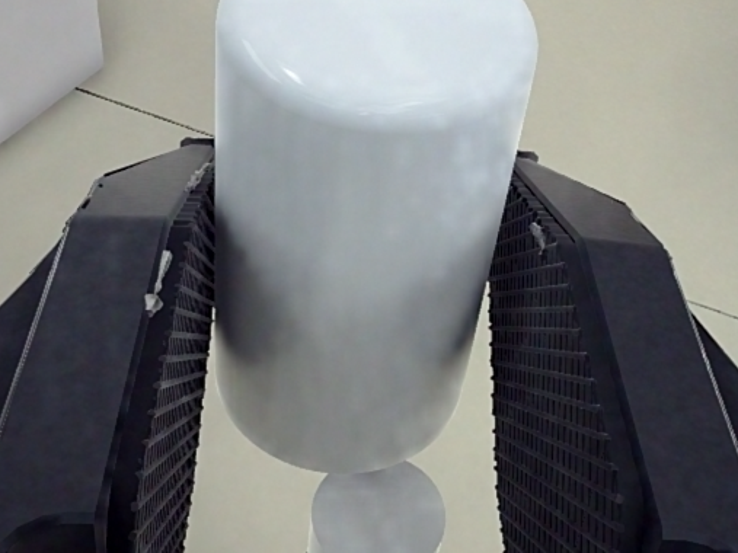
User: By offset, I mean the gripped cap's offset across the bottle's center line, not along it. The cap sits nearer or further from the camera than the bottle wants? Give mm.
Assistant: Further, 4.7 mm.
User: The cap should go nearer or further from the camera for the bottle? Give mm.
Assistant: Nearer, 4.7 mm.
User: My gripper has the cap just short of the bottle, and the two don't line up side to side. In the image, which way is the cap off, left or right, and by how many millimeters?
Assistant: Left, 6.0 mm
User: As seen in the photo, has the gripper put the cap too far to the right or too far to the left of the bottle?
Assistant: It has put it too far to the left.
